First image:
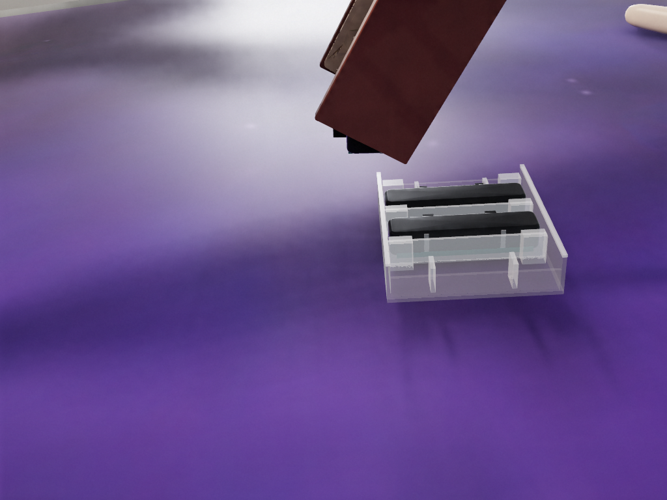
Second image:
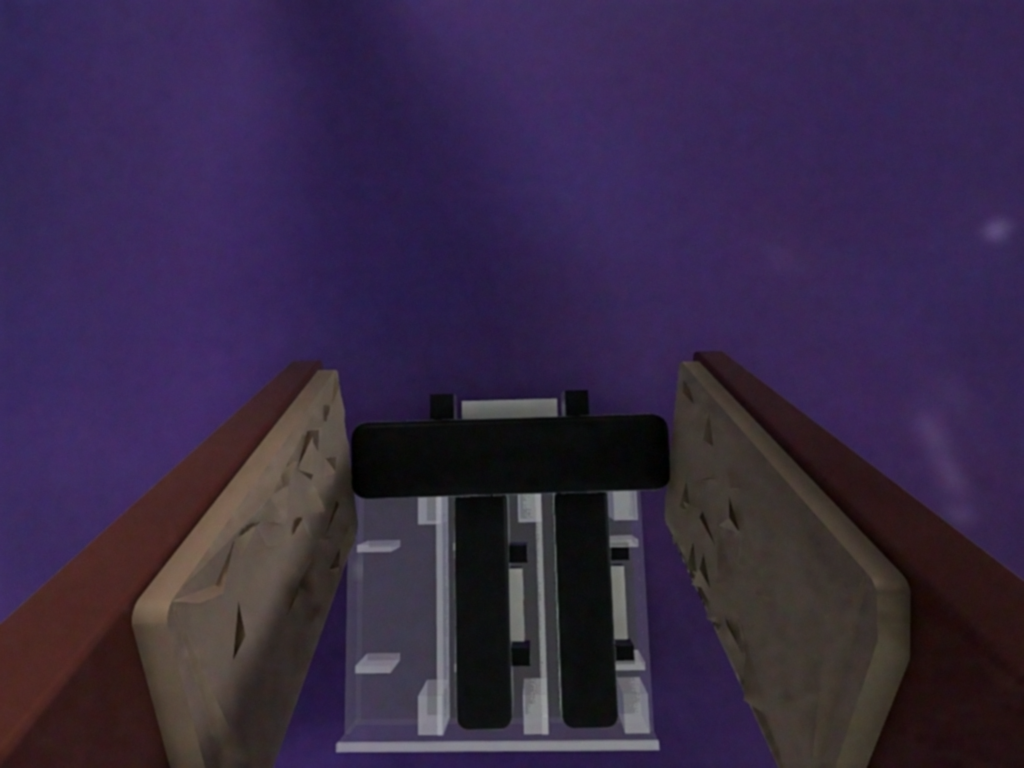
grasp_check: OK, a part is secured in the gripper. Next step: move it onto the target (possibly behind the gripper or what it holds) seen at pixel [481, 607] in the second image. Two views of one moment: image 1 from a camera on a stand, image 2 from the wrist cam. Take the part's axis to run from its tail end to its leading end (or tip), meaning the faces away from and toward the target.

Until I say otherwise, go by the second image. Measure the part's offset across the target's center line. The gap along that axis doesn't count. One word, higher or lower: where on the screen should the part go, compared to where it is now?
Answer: lower
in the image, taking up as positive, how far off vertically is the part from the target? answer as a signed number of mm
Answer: +27 mm
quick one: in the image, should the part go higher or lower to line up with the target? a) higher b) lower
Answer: b
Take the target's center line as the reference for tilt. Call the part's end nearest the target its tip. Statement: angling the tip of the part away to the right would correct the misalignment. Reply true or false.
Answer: true
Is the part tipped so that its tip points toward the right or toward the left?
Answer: Its tip points toward the left.
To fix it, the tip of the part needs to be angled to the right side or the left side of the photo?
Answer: It needs to be angled to the right side.
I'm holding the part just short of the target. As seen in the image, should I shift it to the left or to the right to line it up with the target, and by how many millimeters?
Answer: To the left, 6 mm
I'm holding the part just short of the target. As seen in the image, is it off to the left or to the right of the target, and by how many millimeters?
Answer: To the right, 6 mm
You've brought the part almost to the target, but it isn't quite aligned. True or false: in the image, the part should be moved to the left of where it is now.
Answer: True
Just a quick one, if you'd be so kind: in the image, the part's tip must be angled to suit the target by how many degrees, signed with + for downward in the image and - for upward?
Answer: +2°
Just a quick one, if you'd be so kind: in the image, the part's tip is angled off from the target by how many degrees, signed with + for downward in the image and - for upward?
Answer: -2°
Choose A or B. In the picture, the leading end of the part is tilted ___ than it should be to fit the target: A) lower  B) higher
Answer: B
